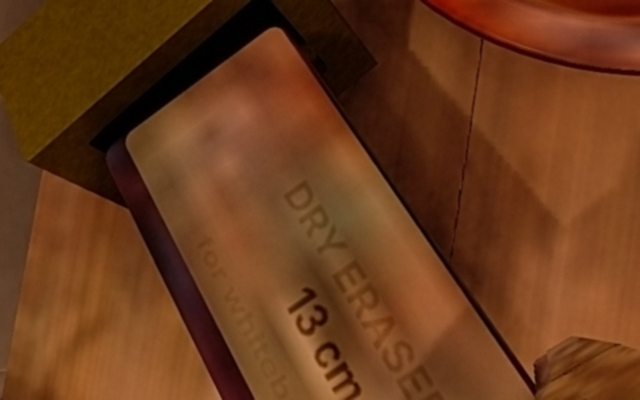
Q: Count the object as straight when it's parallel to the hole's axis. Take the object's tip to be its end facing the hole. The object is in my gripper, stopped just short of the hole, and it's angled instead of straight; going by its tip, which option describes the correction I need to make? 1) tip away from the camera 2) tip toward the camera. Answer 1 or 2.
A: 1

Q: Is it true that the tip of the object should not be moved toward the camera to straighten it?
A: Yes

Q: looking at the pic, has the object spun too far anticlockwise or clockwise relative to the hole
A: clockwise
